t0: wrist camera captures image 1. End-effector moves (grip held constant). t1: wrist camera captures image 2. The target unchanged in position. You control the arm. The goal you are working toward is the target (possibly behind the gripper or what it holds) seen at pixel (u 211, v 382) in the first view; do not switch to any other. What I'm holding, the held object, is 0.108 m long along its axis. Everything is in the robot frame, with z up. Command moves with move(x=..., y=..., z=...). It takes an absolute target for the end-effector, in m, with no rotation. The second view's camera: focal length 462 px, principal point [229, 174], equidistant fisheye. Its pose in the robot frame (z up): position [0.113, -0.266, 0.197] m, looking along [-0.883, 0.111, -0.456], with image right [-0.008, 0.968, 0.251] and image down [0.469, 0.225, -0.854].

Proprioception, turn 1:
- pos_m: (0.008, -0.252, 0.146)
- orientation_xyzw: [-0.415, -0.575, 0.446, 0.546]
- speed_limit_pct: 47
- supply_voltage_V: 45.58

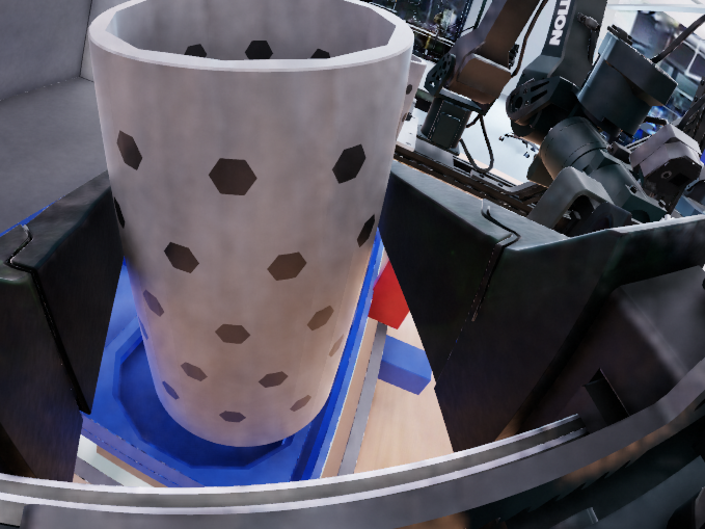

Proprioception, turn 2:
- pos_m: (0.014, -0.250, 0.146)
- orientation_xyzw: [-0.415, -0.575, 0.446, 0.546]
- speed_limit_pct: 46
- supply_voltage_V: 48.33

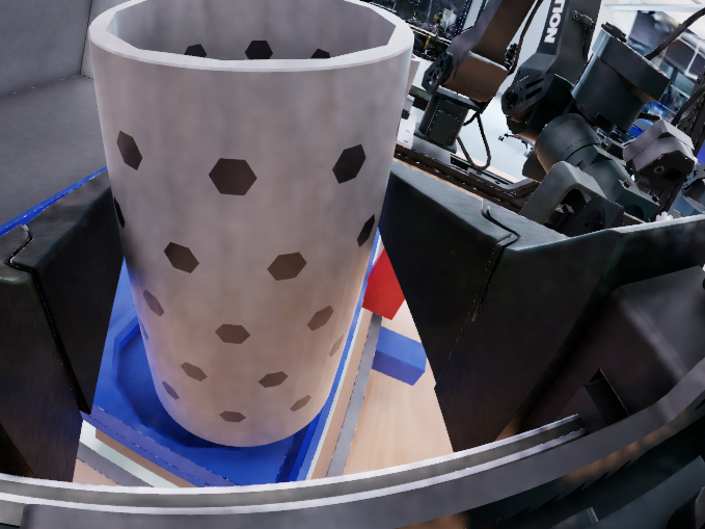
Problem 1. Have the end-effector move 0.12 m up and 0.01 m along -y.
move(x=0.014, y=-0.260, z=0.266)
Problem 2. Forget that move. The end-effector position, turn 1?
(0.008, -0.252, 0.146)
